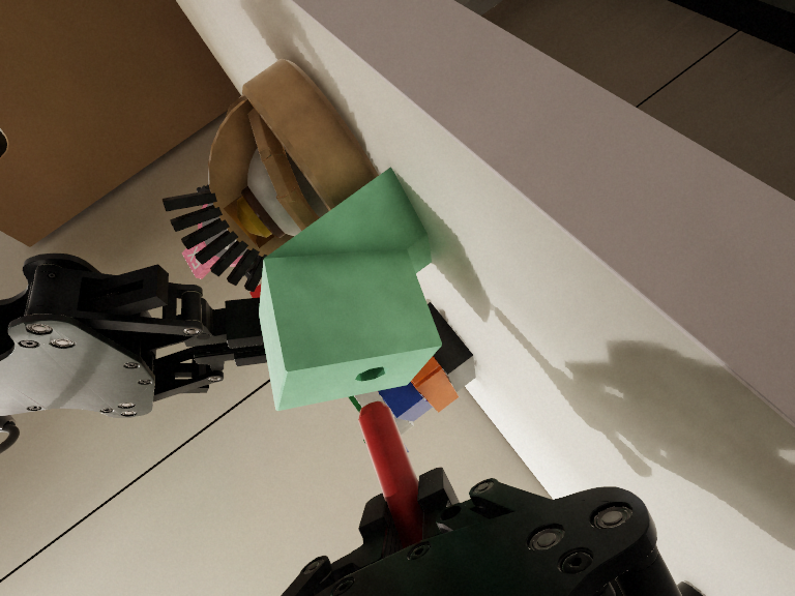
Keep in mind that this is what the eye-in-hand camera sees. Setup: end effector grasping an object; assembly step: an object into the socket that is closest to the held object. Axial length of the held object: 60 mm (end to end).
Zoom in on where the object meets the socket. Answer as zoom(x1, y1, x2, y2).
zoom(300, 280, 510, 490)
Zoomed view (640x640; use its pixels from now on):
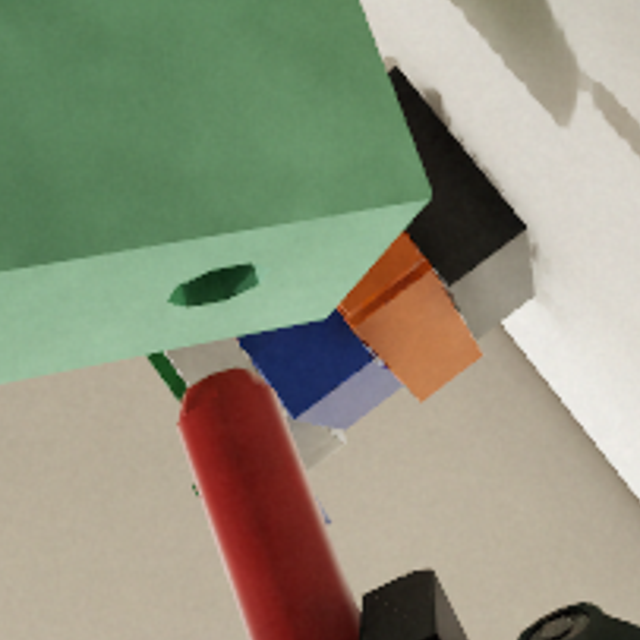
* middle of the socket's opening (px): [219, 285]
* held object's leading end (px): [216, 382]
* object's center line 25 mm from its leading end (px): [302, 622]
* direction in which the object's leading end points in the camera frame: [-0.36, -0.80, 0.48]
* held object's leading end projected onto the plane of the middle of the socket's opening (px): [191, 293]
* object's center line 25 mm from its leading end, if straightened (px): [284, 630]
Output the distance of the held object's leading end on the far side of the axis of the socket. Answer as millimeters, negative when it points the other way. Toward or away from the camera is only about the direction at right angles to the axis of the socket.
-0.1
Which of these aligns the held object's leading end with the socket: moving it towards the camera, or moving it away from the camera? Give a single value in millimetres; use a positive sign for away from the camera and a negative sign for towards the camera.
0.1
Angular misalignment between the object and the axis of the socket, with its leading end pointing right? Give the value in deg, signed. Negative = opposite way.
-4.3
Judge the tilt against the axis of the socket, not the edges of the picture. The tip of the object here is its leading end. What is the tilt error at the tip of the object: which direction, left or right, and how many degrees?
Left, 4.3°
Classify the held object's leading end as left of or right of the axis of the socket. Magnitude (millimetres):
left, 3.1 mm
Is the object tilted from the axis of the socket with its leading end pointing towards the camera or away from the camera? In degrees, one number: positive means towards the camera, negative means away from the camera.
-3.5
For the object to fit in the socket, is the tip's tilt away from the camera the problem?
Yes
